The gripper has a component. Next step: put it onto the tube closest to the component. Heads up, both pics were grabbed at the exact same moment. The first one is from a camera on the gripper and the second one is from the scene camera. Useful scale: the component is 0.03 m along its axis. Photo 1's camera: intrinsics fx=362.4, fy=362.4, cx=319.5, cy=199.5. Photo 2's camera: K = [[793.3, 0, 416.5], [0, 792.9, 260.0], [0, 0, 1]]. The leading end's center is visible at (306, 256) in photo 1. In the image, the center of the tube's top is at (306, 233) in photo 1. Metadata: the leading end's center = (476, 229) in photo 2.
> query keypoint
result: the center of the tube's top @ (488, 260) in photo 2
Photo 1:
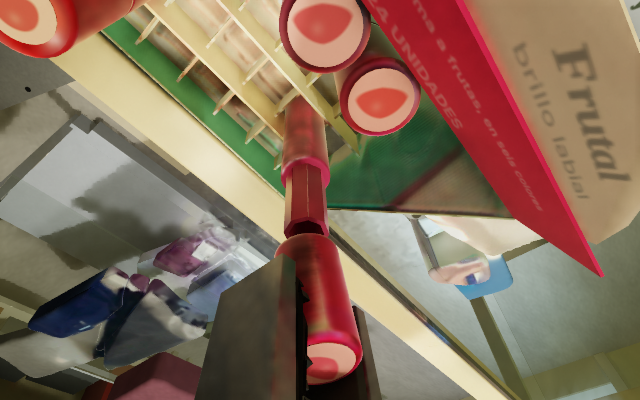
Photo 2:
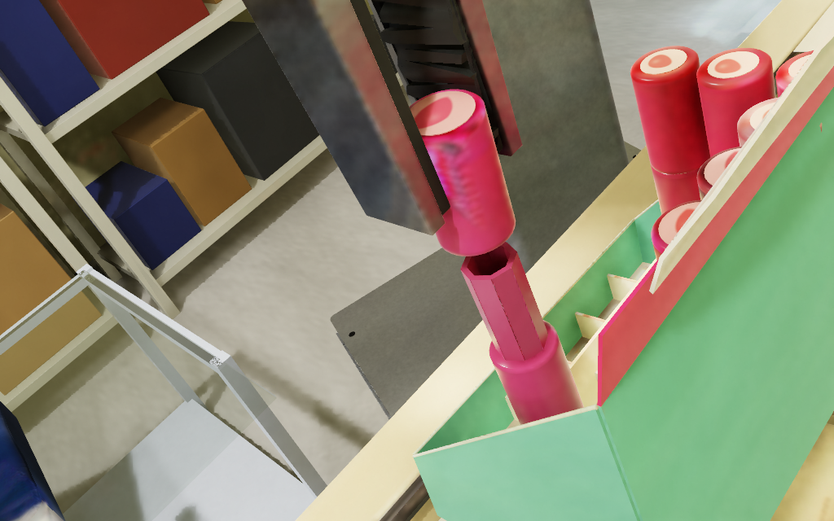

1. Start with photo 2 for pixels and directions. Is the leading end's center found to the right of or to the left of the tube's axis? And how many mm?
Right, 0.2 mm

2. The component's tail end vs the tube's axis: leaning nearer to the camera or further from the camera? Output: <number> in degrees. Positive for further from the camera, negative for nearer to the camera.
-5

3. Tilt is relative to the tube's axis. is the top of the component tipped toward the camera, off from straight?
yes

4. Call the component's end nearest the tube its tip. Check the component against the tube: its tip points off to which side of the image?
Left
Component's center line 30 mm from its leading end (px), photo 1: (321, 363)
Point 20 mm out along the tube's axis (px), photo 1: (308, 291)
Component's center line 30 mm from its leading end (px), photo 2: (439, 113)
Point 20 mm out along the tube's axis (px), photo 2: (459, 189)
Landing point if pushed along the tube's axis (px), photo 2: (489, 259)
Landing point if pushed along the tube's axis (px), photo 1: (305, 233)

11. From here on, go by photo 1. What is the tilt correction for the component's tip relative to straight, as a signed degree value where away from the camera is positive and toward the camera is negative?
-4°
